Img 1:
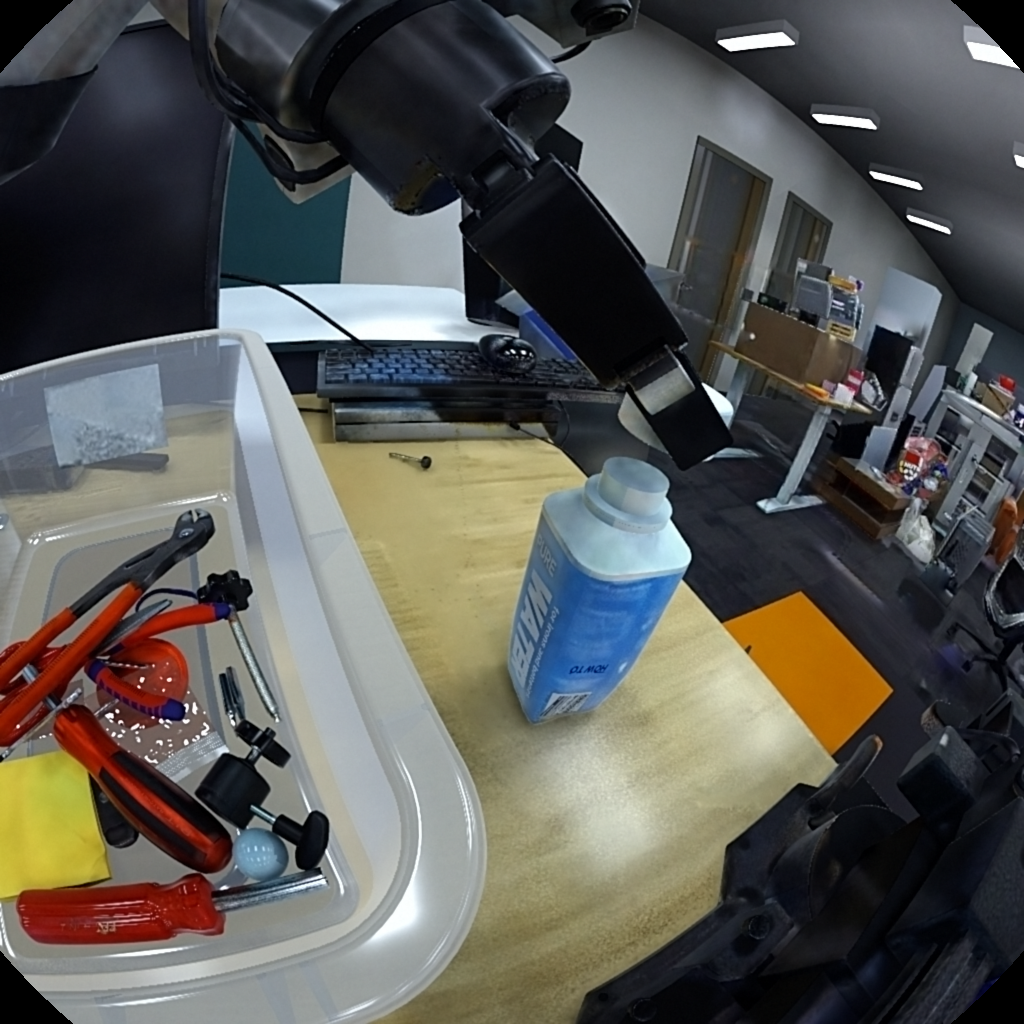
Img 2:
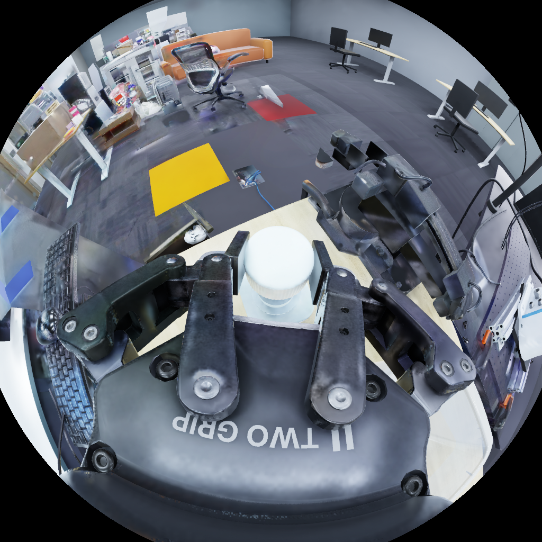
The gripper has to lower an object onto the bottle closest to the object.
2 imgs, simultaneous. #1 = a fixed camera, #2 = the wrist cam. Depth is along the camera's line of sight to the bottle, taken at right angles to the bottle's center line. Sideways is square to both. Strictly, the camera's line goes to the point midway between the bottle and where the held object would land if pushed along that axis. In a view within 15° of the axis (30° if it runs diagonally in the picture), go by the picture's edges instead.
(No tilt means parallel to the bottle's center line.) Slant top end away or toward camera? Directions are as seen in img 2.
toward

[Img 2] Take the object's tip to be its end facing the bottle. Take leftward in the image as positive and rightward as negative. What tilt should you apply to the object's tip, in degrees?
-2°

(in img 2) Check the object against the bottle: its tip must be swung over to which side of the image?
Right

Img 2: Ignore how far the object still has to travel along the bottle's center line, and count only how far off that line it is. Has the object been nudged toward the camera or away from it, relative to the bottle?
Away from it
